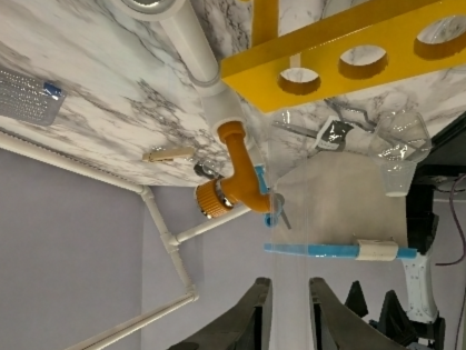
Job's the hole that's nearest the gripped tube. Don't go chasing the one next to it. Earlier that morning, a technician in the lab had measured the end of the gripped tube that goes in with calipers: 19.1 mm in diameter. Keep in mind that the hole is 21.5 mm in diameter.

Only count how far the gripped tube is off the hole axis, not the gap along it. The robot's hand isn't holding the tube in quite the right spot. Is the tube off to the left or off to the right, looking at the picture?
It's off to the left.
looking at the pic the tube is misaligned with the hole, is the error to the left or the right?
to the left
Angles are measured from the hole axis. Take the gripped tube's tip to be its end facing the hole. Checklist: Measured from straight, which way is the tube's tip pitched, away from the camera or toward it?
The tip is pitched 5° toward the camera.
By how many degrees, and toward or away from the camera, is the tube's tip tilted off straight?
5 degrees, toward the camera.
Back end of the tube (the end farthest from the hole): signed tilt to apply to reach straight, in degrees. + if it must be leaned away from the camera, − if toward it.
-5°
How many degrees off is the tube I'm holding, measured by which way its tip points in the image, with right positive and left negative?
-4°
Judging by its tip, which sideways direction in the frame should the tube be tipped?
Right
